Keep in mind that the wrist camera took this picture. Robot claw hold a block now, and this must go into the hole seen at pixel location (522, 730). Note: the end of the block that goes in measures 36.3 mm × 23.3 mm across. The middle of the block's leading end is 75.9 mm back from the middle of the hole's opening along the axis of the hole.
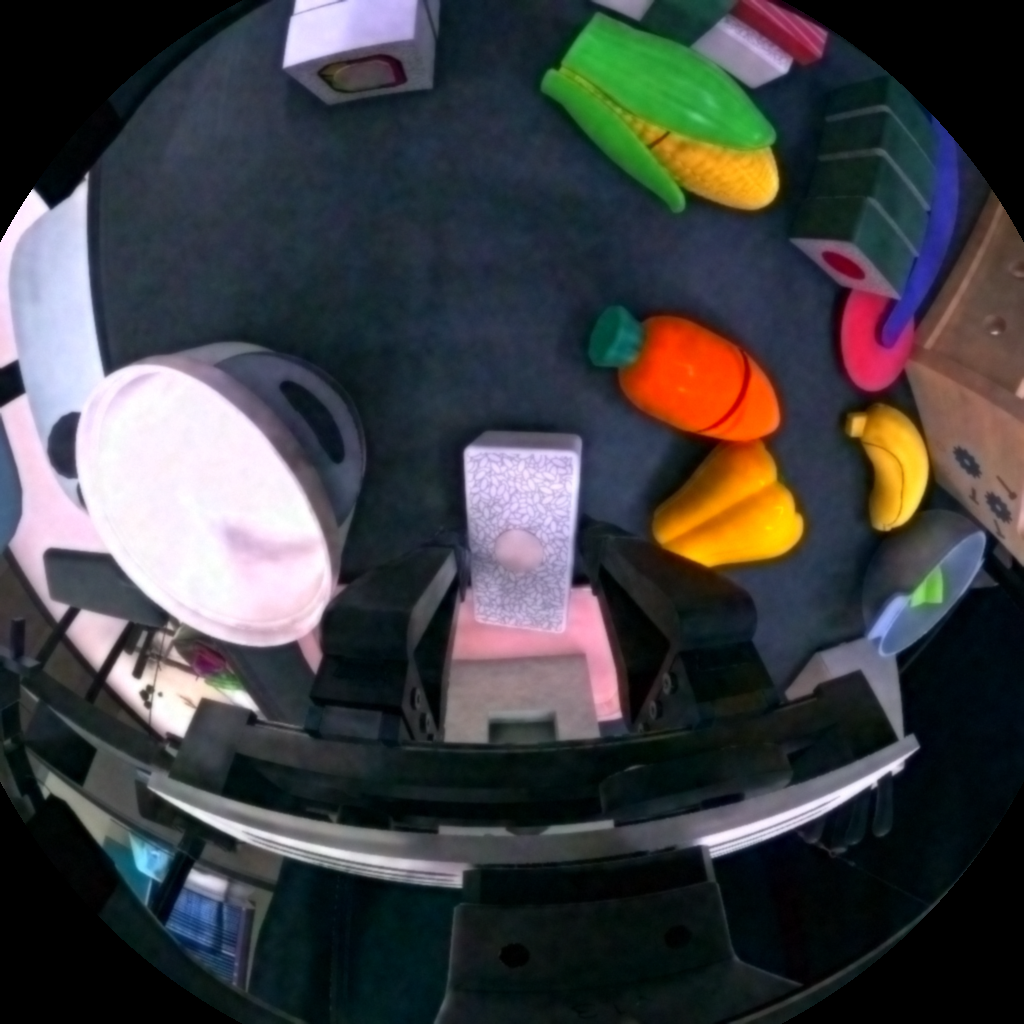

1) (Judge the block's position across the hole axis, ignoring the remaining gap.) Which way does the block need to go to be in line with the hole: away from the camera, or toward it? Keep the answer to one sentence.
It needs to go toward the camera.

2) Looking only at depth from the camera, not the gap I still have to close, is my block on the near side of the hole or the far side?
It's on the far side.

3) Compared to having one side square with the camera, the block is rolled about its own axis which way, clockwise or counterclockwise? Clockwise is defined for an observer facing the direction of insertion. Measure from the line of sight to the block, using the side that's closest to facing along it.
Clockwise

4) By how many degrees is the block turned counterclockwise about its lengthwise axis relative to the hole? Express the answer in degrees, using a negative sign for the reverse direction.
-13

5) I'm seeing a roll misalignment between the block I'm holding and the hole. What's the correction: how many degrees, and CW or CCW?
13° CCW

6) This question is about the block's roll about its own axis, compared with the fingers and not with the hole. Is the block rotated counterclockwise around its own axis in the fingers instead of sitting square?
No

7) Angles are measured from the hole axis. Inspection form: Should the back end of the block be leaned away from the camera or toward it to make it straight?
The back end should be leaned 10° toward the camera.

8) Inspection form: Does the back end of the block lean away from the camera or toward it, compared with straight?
The back end leans 10° away from the camera.

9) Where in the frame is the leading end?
(524,611)

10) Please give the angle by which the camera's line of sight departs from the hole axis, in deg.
24°

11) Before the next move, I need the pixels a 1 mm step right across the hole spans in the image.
1.9

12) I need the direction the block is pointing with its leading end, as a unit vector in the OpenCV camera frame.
[0.02, 0.91, 0.42]

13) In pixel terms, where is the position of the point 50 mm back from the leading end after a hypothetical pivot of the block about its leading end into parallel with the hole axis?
(525,510)

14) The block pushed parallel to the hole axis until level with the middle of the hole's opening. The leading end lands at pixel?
(522,700)
